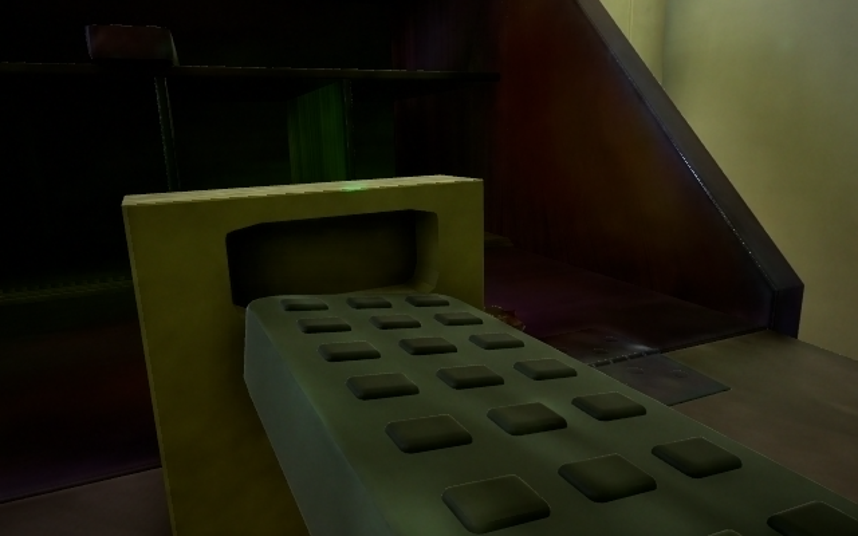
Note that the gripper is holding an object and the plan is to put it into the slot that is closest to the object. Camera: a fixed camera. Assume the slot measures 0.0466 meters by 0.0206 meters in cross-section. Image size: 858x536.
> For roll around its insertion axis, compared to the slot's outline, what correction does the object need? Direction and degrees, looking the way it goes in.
Counterclockwise 8°
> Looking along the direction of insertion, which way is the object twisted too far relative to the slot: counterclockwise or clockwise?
clockwise
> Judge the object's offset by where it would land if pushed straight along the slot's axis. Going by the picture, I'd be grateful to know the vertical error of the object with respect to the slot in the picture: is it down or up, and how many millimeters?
Down, 14.6 mm
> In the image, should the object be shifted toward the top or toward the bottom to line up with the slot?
Toward the top
